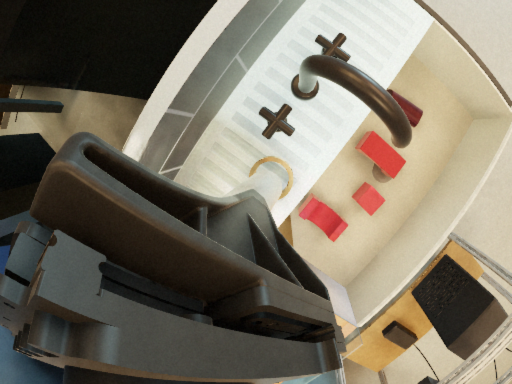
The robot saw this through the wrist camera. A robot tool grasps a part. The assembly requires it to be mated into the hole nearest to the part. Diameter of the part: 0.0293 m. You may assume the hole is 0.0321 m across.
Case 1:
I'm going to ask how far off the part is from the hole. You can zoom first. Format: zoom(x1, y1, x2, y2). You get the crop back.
zoom(220, 140, 320, 240)
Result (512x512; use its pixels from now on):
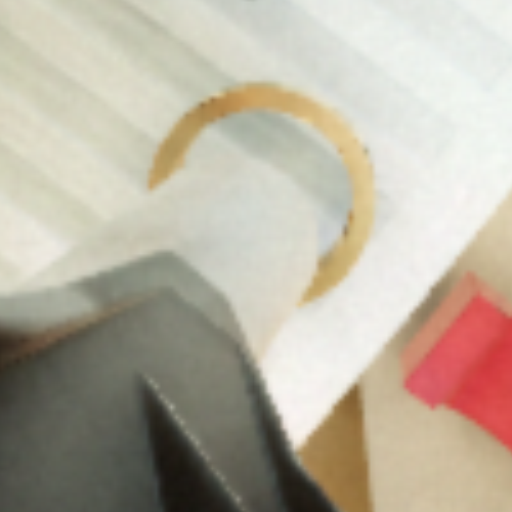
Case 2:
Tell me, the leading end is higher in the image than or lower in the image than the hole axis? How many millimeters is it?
Lower, 4 mm
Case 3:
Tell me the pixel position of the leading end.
(232, 241)
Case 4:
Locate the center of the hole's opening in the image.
(260, 201)
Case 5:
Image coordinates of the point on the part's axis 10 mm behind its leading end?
(218, 256)
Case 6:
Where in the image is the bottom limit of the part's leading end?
(233, 325)
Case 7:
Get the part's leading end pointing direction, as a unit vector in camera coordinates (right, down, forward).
[0.27, -0.26, 0.93]
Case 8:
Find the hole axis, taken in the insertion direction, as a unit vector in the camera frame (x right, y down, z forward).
[0.13, -0.21, 0.97]
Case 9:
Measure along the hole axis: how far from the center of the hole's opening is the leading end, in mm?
Unclear when looking along the axis: about 10 to 34 mm. A look from the side would settle it.
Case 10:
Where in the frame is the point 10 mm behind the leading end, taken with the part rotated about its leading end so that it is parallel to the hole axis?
(226, 252)
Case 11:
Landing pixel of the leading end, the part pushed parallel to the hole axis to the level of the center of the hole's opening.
(240, 225)
